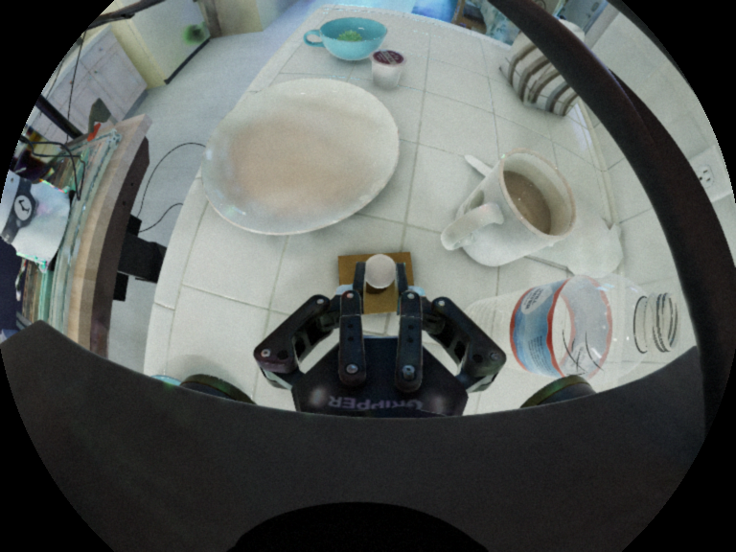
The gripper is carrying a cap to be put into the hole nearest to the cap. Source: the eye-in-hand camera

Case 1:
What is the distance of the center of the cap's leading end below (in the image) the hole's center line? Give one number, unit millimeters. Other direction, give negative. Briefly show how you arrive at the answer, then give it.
Lower end at x=379, y=272, hole at x=374, y=277
Gap along the axis ≈ 26.9 mm
Pushed straight in, it lands at x=376, y=278
Its miss has a component of 0.5 px down in the image
Scale that way ≈ 1.09 px/mm
Offset = 0.5 / 1.09 = 0.5 mm
=> 0.5
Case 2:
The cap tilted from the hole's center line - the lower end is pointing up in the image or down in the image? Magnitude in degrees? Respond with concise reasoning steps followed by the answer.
Lower end at x=379, y=272
10 mm back along its center line: x=380, y=270
If it were straight, that would be at x=381, y=269
The difference has a component of 1.3 px down in the image
At about 1.29 px/mm, that's 1.3 / 1.29 = 1.0 mm
Its rear end leans asin(1.0 / 10) = 6° that way, so its lower end points up in the image
=> Up, 6 deg
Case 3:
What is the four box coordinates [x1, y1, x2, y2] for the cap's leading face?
[363, 256, 395, 288]
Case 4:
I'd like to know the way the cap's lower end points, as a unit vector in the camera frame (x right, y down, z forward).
[0.02, 0.08, 1.00]
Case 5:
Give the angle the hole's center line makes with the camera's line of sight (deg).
11 deg
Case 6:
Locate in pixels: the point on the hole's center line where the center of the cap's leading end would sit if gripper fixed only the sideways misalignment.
x=377, y=271
